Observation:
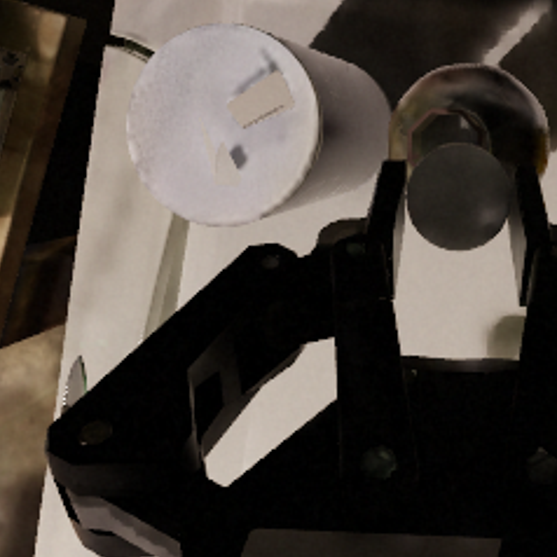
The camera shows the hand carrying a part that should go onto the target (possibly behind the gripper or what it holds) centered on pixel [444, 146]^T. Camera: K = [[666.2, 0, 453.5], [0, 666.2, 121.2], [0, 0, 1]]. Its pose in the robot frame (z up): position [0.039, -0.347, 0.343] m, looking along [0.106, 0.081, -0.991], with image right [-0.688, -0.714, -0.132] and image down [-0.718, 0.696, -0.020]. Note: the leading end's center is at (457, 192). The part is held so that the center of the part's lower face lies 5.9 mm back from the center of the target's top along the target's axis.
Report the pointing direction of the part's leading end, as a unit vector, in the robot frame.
[0.11, 0.11, -0.99]
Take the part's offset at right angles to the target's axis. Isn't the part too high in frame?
No
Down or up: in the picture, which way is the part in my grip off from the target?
down
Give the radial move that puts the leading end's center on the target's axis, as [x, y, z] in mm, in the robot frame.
[13.5, -6.1, 0.0]
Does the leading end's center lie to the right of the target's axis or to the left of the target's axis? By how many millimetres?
5.0 mm right
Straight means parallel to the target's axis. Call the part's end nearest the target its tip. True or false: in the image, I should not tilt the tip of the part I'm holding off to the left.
True
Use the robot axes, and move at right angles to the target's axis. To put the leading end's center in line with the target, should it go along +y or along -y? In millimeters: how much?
6.1 mm -y
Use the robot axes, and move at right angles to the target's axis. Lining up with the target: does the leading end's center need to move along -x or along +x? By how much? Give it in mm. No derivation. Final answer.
13.5 mm +x
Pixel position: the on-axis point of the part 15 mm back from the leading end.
(459, 197)
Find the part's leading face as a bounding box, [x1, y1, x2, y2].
[407, 142, 507, 242]
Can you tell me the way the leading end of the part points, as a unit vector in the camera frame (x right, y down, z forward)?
[-0.03, 0.02, 1.00]
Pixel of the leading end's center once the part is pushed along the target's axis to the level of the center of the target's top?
(460, 190)
